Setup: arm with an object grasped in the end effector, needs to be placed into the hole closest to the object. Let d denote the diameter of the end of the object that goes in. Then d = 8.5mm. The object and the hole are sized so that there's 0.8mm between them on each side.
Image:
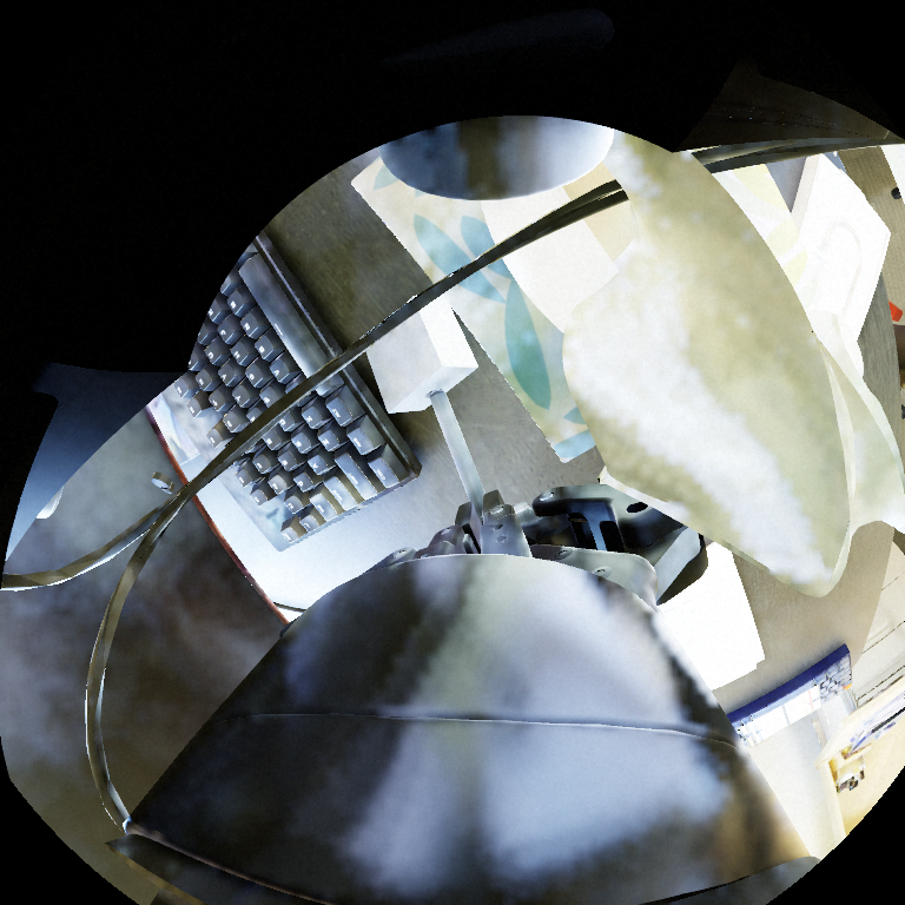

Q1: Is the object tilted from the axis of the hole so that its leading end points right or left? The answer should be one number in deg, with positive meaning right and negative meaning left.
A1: +1
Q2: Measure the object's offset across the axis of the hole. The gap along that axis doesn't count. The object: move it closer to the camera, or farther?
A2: Farther
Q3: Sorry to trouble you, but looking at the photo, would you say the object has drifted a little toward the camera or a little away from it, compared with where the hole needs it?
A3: toward
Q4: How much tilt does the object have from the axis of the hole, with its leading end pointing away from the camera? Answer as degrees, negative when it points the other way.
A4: 0
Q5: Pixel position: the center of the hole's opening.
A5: (433, 393)
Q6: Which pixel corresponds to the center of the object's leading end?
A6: (435, 390)
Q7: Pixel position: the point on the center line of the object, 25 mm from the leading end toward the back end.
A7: (453, 435)
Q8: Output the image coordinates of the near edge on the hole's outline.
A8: (432, 390)
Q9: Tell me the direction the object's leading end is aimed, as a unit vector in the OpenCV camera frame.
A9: [-0.36, -0.92, 0.17]
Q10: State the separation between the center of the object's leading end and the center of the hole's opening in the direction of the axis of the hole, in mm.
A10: 1.8
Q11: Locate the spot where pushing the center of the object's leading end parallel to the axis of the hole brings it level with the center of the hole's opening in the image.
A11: (434, 387)
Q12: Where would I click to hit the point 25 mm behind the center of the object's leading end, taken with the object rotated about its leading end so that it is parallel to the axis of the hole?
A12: (453, 435)
